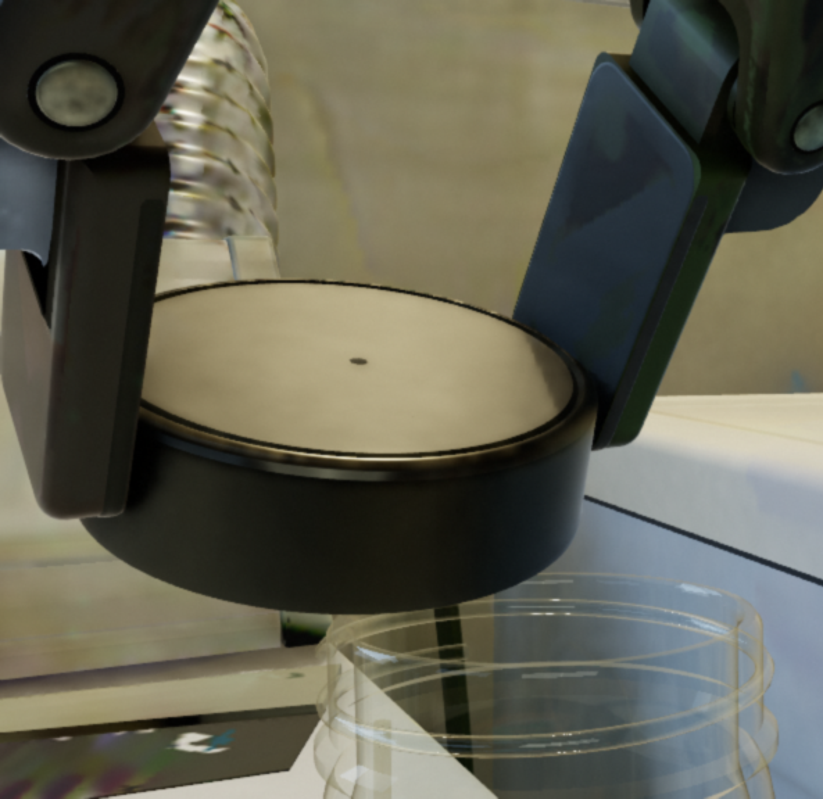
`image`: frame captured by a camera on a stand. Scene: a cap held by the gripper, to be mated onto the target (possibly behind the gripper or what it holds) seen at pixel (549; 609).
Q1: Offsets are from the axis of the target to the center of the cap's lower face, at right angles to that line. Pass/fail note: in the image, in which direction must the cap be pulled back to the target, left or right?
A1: Right

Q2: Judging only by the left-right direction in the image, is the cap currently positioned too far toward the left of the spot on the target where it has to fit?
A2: Yes

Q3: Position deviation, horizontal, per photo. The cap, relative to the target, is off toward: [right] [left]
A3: Left

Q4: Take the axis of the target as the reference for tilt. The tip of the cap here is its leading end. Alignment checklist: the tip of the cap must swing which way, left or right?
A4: right

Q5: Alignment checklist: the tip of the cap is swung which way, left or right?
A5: left

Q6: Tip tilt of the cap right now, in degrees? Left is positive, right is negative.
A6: +5.9°

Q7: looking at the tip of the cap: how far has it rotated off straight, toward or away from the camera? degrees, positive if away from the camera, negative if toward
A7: +18.7°

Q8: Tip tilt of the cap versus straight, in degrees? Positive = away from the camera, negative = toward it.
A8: +18.7°
